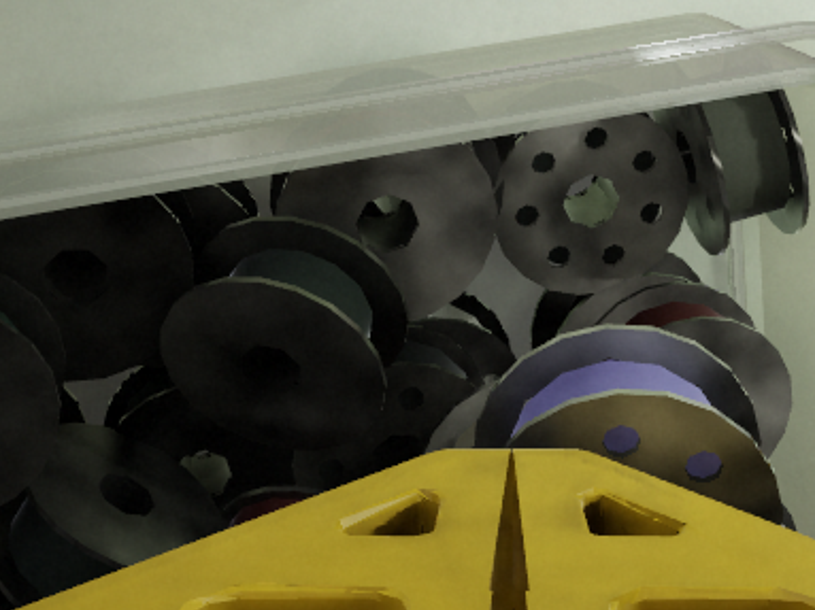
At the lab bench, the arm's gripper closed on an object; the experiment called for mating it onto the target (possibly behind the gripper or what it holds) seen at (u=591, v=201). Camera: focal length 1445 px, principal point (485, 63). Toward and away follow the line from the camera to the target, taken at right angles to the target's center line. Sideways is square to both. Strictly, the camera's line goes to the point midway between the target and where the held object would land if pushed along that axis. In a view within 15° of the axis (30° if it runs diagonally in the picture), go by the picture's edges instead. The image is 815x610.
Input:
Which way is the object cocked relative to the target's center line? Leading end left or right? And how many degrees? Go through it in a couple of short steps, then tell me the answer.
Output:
Leading end at (616, 448)
10 mm back along its center line: (629, 538)
If it were straight, that would be at (657, 529)
The difference has a component of 28.4 px left
At about 15.02 px/mm, that's 28.4 / 15.02 = 1.9 mm
Its rear end leans asin(1.9 / 10) = 11° that way, so its leading end points right
So: right, 11°
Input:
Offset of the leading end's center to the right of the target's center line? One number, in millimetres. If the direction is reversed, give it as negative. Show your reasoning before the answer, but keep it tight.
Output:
Leading end at (616, 448), target at (591, 201)
Gap along the axis ≈ 43.6 mm
Pushed straight on, it lands at (497, 218)
Its miss has a component of 89.4 px left
Scale that way ≈ 9.8 px/mm
Offset = 89.4 / 9.8 = 9.1 mm
So: -9.1
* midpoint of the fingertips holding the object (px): (512, 514)
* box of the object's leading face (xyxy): [475, 325, 758, 564]
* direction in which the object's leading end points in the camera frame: [-0.01, -0.35, 0.94]
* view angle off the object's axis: 36°
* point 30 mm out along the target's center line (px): (685, 337)
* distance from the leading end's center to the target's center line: 9.9 mm
